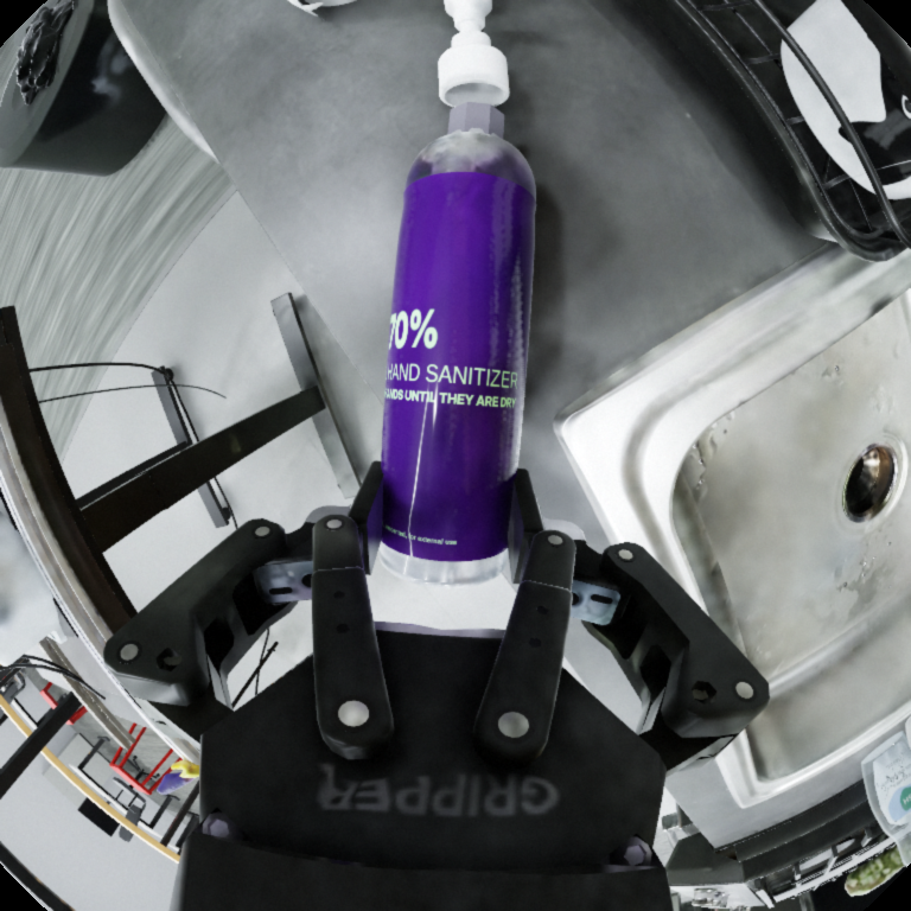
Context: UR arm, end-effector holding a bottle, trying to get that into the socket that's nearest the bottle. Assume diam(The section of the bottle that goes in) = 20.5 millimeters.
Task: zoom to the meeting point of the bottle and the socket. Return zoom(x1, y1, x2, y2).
zoom(390, 50, 640, 300)
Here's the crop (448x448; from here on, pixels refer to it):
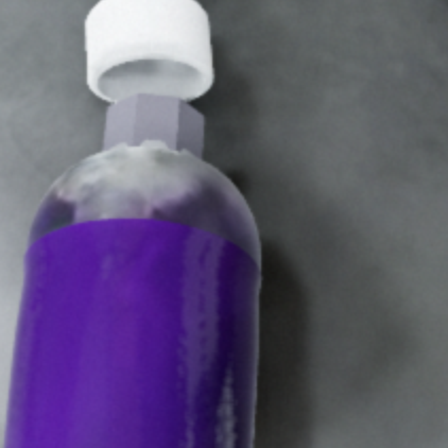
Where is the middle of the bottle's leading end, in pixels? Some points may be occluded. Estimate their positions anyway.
(154, 121)
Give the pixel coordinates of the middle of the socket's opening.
(150, 82)
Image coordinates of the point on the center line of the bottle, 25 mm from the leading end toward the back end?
(147, 211)
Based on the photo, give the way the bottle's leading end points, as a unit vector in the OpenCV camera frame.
[0.07, -0.98, -0.16]
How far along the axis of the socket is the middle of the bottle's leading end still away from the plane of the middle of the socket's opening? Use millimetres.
9.6 mm
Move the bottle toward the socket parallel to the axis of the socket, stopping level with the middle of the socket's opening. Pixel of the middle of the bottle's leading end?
(152, 86)
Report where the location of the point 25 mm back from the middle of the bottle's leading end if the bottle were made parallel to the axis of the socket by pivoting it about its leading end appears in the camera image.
(160, 220)
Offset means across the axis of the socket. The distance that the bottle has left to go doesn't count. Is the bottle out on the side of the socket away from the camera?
Yes
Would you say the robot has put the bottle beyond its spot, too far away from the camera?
Yes
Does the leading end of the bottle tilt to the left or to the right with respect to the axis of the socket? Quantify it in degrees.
Right, 6°
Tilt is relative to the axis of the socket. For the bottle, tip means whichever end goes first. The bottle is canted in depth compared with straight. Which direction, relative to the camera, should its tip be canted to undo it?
Toward the camera
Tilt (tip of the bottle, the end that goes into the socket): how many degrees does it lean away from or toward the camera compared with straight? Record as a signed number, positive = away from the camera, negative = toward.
11°
